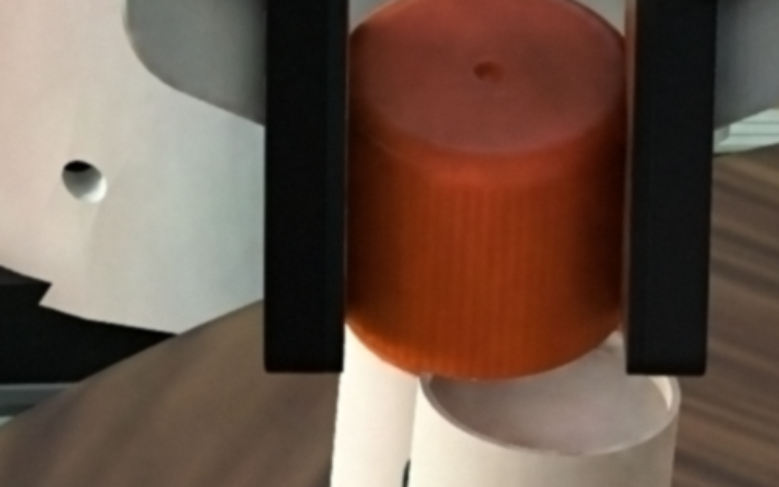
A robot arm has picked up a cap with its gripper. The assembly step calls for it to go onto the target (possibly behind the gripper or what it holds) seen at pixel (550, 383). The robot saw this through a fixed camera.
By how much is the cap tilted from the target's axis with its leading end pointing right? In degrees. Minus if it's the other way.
2.8
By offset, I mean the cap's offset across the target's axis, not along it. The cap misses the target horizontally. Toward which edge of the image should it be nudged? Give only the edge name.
right
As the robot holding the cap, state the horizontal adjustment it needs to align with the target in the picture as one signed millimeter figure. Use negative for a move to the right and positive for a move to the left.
-7.2 mm
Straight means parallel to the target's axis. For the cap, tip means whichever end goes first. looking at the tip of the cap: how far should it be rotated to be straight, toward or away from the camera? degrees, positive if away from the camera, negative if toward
-11.3°
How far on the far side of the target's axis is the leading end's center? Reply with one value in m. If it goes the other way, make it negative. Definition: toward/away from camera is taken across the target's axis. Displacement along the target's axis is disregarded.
0.0003
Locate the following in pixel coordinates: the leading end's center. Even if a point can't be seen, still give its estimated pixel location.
[481, 278]
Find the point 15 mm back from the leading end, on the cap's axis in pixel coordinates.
[485, 152]
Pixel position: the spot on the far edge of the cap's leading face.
[490, 177]
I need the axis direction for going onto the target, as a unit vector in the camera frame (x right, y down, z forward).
[-0.09, 0.86, 0.51]
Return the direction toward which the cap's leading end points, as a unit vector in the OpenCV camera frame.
[-0.03, 0.74, 0.67]
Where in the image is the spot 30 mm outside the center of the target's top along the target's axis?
[581, 96]
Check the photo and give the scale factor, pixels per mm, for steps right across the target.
11.0
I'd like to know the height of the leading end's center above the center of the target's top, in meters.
0.0102 m
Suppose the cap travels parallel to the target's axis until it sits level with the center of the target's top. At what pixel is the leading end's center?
[471, 373]
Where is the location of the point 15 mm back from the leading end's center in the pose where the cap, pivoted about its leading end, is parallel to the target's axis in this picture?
[495, 133]
